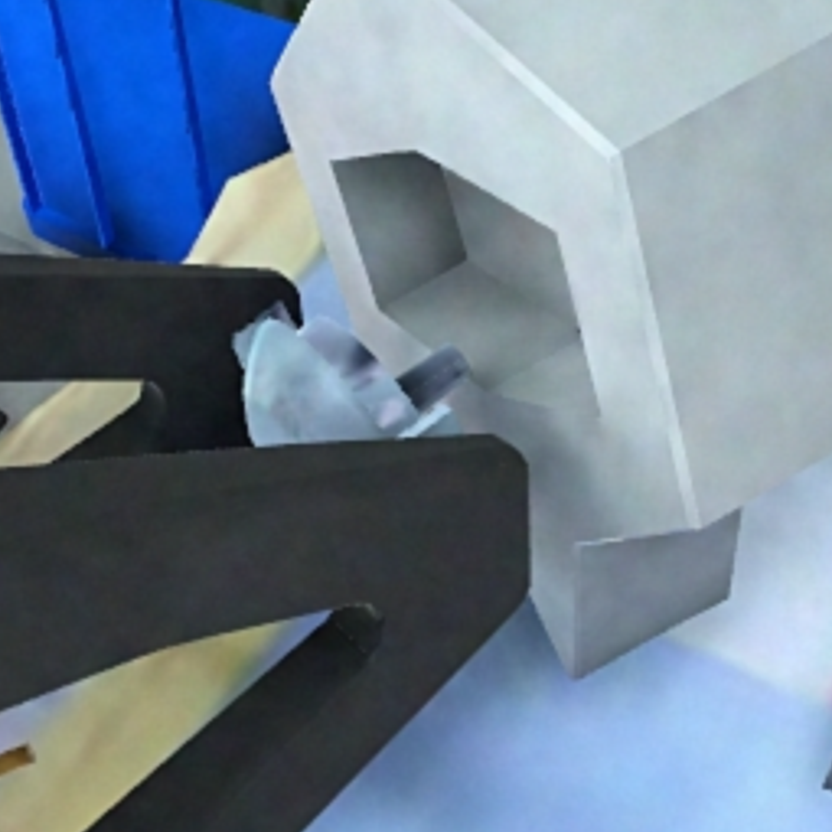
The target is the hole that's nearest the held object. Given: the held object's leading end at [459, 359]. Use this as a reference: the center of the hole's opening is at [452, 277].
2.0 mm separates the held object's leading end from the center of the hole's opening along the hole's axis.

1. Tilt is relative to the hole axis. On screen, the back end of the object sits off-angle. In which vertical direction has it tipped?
Down
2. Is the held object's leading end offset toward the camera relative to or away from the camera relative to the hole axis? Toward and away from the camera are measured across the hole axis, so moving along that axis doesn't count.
away
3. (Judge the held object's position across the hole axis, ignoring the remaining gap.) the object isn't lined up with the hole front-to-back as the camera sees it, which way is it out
back, away from the camera
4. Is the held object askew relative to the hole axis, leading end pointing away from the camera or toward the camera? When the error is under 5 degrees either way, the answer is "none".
toward
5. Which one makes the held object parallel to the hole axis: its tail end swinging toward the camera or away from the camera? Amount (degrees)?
6 degrees toward
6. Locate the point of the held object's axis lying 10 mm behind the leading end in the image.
[361, 431]
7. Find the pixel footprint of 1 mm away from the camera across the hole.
5.1
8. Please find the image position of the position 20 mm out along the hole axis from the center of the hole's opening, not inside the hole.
[242, 395]
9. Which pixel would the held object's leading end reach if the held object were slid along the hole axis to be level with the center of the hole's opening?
[479, 348]
